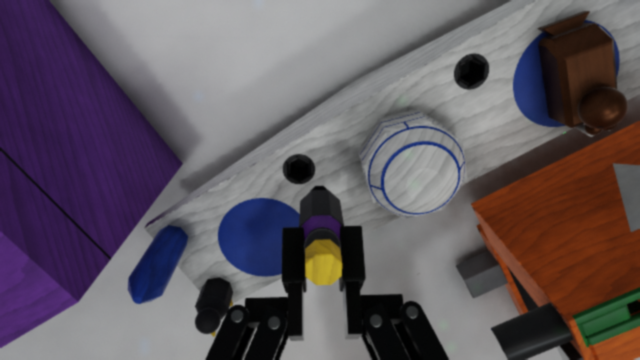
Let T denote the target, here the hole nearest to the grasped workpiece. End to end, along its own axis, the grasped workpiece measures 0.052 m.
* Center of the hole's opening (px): (298, 169)
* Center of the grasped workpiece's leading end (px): (319, 191)
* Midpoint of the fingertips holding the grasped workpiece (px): (321, 227)
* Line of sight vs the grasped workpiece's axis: 24.3 degrees
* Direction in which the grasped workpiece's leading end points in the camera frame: [-0.02, -0.38, 0.92]
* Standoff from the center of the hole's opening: 20.4 mm
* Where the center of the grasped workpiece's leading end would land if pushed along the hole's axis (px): (317, 171)
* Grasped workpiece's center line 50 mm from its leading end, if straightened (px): (324, 269)

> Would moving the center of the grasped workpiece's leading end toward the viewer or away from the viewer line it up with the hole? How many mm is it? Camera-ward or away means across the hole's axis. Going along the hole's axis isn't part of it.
Toward, 1.2 mm

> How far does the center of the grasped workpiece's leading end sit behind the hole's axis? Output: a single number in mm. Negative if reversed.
1.2

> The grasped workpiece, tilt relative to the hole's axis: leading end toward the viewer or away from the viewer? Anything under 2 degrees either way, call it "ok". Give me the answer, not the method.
ok

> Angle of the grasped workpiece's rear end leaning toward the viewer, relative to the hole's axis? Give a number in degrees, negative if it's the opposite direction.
0.9
